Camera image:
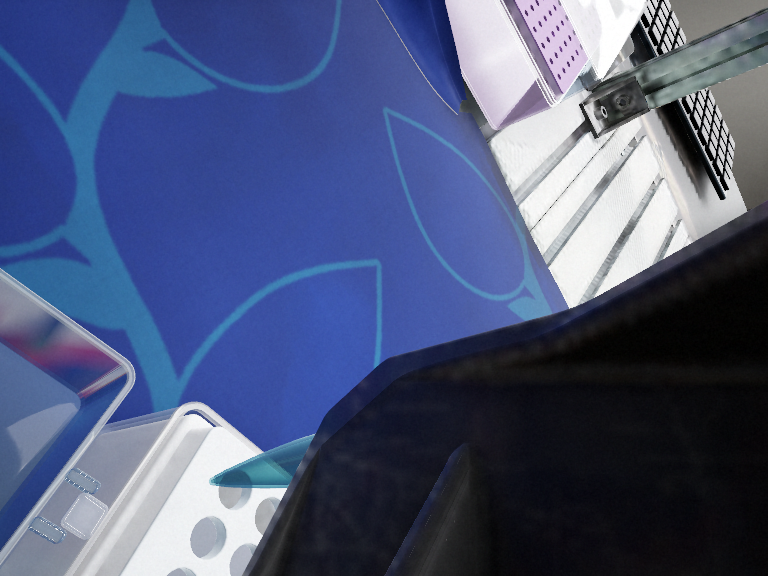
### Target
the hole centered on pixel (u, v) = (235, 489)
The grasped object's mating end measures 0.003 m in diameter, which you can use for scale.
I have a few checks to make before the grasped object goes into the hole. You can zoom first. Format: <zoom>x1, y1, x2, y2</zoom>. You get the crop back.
<zoom>60, 296, 340, 576</zoom>
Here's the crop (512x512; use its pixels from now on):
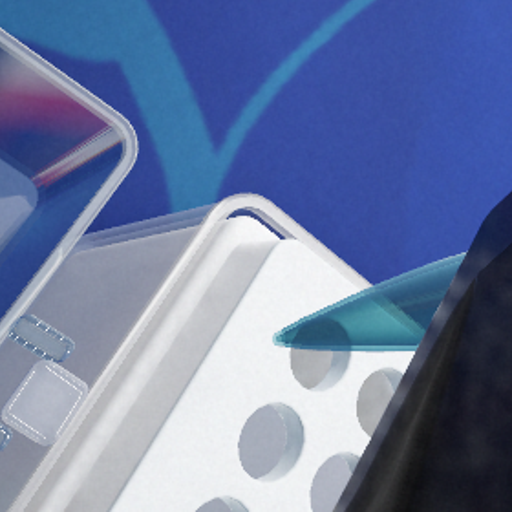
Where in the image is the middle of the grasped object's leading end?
(278, 338)
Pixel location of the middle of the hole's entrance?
(321, 354)
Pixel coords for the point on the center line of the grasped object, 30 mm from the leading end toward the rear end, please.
(394, 315)
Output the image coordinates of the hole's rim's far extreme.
(350, 354)
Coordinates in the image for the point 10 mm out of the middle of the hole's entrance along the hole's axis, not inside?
(373, 354)
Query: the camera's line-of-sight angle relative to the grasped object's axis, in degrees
18°
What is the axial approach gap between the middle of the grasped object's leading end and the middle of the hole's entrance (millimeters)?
6.6 mm
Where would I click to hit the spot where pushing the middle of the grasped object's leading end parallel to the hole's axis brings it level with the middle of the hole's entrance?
(246, 339)
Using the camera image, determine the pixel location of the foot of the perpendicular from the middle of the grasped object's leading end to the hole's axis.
(354, 354)
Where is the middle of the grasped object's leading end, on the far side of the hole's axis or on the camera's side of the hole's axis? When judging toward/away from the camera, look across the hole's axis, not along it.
camera's side
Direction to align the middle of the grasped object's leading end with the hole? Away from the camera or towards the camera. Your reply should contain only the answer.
away
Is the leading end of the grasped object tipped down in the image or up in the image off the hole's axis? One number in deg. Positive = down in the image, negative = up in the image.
3
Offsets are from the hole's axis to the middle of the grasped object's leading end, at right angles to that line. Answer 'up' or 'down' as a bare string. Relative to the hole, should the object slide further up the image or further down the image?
down
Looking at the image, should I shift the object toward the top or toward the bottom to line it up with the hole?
Shift it toward the bottom of the image.
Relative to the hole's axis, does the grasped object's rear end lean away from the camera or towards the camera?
towards
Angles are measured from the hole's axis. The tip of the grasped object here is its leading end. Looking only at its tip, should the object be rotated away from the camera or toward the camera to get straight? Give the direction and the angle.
Toward the camera, 13°
